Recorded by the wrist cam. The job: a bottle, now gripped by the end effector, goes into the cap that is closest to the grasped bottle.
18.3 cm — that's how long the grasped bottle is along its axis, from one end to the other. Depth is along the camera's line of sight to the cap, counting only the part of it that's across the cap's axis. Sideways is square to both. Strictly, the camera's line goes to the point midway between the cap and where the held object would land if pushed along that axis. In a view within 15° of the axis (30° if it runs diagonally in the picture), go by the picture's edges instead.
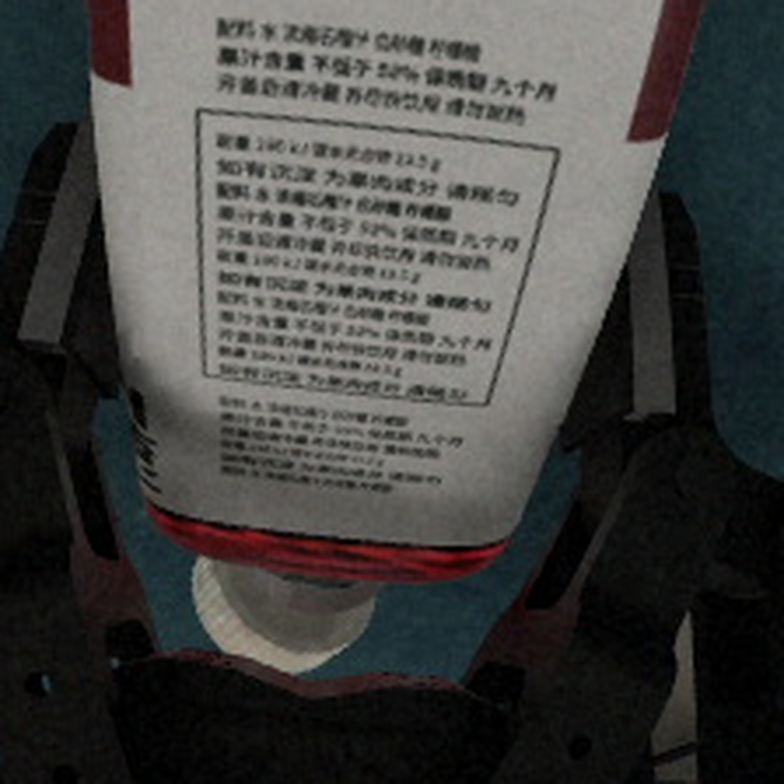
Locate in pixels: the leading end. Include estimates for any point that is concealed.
[319, 546]
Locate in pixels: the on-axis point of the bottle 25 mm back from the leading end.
[328, 475]
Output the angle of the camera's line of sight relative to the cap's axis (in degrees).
38
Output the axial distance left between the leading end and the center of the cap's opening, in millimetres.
11
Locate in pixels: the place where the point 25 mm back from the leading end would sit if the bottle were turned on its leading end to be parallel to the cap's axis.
[378, 486]
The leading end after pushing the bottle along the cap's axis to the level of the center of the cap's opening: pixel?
[297, 568]
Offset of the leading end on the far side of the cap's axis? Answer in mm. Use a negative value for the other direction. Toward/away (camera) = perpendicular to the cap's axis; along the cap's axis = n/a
1
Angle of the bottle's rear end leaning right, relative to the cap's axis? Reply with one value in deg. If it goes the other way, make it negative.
-19
